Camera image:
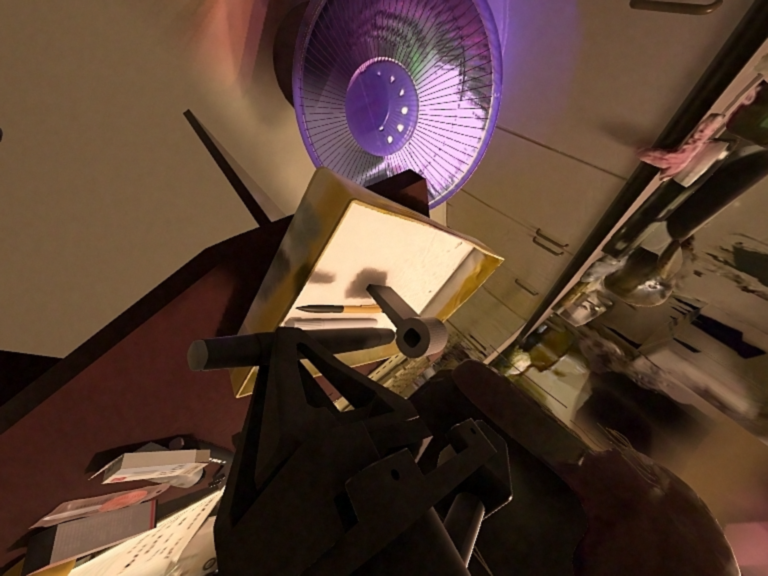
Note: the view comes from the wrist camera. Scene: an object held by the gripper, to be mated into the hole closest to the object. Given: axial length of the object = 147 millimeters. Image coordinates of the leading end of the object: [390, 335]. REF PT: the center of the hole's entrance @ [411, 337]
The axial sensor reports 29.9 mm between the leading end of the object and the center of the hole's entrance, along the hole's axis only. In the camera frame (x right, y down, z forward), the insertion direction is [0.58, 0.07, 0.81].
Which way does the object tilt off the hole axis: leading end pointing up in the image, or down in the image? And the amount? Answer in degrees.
Down, 1°
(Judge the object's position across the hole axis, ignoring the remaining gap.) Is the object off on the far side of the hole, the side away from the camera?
Yes
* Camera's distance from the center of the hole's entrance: 25.6 cm
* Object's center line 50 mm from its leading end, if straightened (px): [351, 341]
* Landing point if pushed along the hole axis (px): [408, 333]
